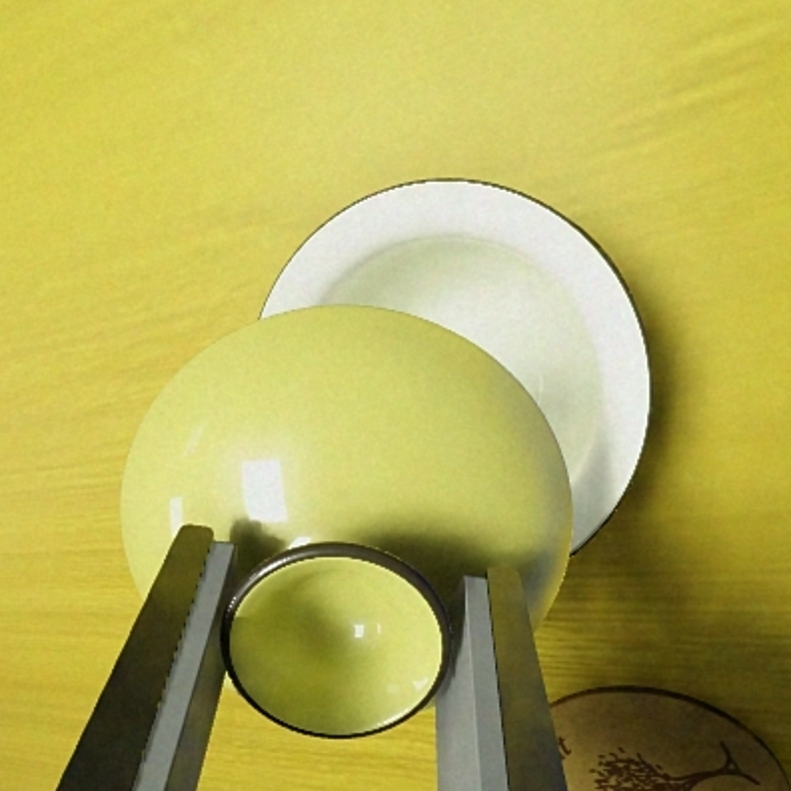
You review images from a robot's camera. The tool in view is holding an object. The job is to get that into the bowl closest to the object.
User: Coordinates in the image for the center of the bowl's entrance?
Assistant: (427, 416)
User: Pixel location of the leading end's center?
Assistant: (346, 542)
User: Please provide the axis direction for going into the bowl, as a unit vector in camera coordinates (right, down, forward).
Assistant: [0.35, -0.37, 0.86]
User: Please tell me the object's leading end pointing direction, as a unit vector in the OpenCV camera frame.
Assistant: [0.01, -0.41, 0.91]
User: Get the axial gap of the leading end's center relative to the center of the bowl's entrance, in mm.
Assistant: 42 mm
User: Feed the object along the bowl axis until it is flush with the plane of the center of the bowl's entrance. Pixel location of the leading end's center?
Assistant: (414, 475)
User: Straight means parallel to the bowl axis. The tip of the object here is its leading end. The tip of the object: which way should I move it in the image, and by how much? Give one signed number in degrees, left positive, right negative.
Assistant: -20°
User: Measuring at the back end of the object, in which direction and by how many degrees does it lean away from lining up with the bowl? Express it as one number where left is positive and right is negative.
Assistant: -20°
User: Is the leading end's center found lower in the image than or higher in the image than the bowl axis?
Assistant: Lower
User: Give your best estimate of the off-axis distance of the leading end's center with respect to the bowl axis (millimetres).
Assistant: 14 mm
